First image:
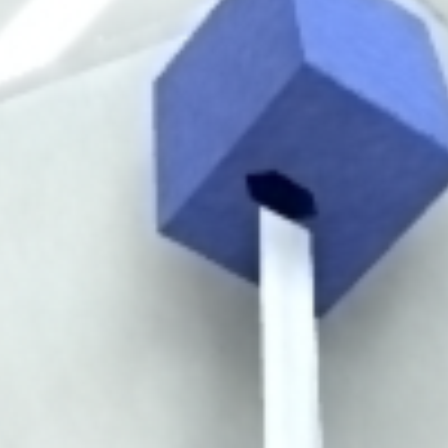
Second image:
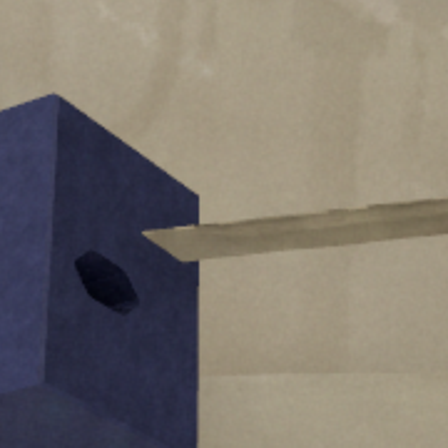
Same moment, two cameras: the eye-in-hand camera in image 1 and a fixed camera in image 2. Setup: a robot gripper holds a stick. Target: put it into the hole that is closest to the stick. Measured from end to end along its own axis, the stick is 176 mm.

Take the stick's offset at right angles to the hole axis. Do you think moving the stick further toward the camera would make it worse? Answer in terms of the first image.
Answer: Yes
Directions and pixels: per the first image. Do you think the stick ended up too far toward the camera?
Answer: Yes
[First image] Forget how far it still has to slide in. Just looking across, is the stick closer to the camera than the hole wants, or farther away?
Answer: closer
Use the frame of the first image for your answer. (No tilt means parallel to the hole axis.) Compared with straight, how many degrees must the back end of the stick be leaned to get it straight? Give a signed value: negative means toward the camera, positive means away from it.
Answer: -7°
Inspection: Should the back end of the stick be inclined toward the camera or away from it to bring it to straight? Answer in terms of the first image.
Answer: The back end should be inclined 7° toward the camera.
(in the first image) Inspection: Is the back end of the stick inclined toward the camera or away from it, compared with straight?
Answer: The back end is inclined 7° away from the camera.
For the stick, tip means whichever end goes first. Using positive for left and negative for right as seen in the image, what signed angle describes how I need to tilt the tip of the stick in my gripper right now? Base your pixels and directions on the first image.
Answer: 4°
